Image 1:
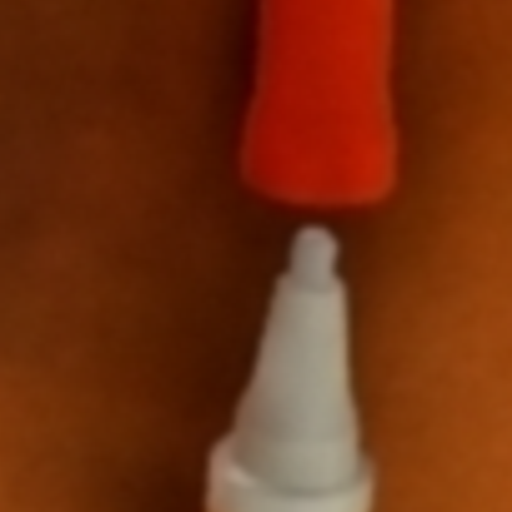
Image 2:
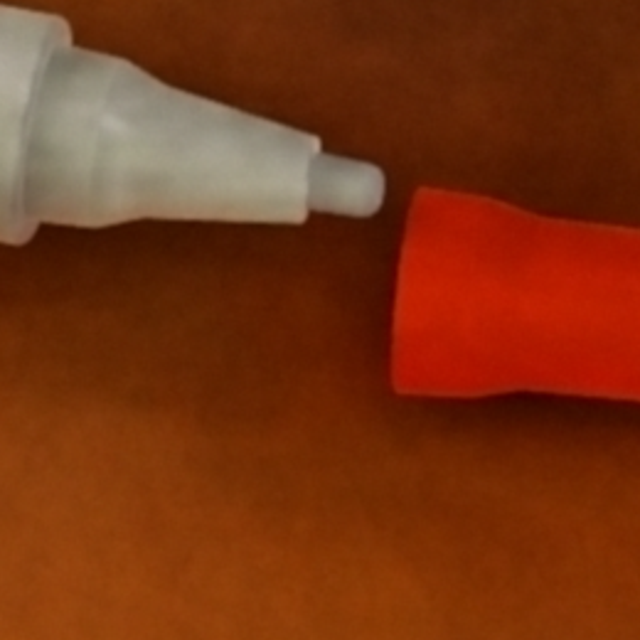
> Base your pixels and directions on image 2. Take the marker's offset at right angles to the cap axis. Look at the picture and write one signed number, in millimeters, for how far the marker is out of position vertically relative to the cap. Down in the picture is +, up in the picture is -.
-7 mm
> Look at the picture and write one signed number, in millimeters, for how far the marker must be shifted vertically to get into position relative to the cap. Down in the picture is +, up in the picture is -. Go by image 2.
+7 mm
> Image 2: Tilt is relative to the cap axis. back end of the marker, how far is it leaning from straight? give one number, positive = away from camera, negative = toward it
-2°
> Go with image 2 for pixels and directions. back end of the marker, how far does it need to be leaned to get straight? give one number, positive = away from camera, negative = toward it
+2°
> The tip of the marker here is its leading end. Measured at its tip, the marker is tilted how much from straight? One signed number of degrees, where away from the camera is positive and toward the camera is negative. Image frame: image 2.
+2°
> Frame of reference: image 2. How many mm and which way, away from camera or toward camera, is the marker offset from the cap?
7 mm toward the camera.
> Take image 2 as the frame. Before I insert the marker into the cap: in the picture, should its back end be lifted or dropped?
Dropped
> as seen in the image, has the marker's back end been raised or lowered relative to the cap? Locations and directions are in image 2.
it's been raised.
